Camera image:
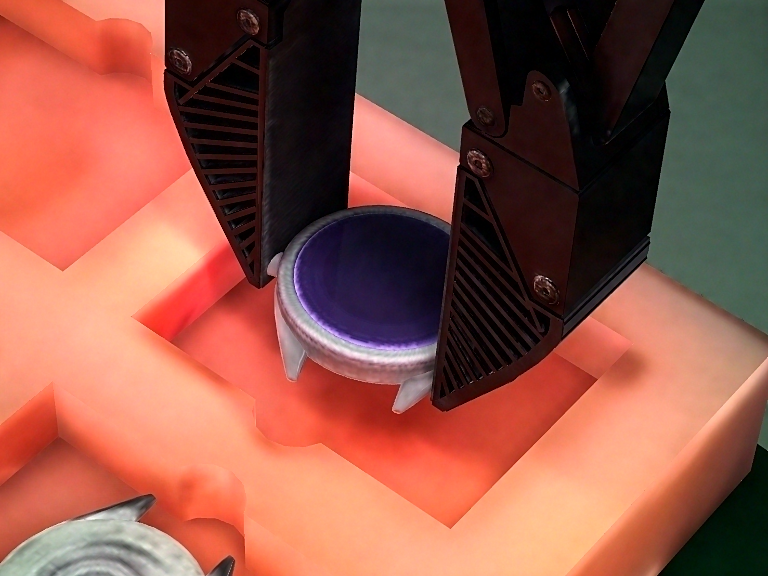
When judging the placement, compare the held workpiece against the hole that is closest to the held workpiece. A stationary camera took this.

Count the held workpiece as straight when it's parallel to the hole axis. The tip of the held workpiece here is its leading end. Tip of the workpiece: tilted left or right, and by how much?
Left by 4°
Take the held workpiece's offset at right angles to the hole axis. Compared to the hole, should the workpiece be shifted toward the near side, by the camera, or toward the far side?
Toward the near side, 1.0 mm.
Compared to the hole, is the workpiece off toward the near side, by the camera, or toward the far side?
Toward the far side, 1.0 mm.
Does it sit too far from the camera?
Yes.
